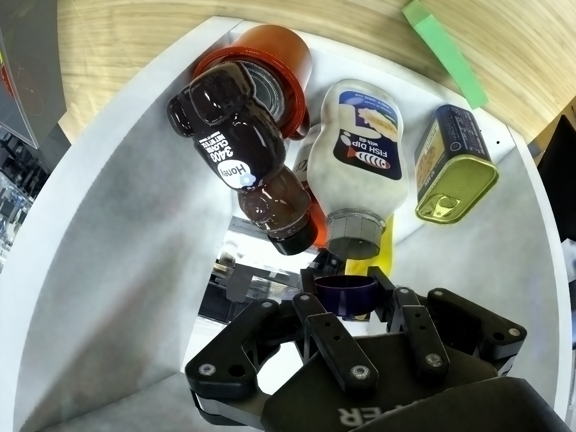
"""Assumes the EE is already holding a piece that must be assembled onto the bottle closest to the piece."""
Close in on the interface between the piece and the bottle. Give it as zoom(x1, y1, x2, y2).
zoom(280, 230, 400, 350)
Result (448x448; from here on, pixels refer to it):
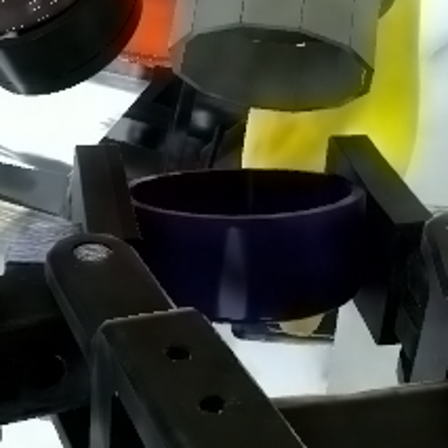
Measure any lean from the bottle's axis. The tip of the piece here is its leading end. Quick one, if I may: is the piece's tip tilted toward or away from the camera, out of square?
Toward
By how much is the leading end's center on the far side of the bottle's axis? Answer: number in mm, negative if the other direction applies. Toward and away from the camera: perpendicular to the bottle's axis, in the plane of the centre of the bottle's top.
2.9
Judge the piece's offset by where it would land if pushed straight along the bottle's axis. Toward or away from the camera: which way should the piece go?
Toward the camera
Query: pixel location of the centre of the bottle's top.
[270, 72]
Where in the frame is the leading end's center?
[240, 187]
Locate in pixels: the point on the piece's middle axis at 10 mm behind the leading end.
[239, 246]
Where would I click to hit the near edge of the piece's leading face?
[245, 216]
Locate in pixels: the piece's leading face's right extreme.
[366, 186]
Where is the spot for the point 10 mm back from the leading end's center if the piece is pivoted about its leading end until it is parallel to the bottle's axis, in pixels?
[230, 246]
